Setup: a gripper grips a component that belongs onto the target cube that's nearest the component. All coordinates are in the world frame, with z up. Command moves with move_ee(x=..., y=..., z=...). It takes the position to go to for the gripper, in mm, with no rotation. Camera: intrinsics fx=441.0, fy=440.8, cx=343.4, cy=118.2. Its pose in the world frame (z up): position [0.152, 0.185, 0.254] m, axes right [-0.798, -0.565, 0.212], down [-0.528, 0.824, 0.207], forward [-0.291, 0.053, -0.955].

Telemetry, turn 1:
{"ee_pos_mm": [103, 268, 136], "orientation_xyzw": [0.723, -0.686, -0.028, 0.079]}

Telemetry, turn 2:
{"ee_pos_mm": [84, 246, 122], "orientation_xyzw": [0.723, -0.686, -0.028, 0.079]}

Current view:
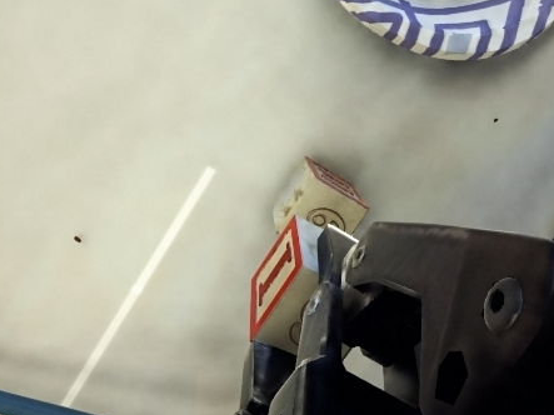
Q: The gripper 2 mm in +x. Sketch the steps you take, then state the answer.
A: Now at [84, 246, 122]
Move by [2, 0, 0]
x: 84 + 2 = 86
y: 246 + 0 = 246
z: 122 + 0 = 122
Answer: move_ee(x=86, y=246, z=122)

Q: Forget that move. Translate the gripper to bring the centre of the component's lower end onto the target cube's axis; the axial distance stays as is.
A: move_ee(x=75, y=239, z=122)
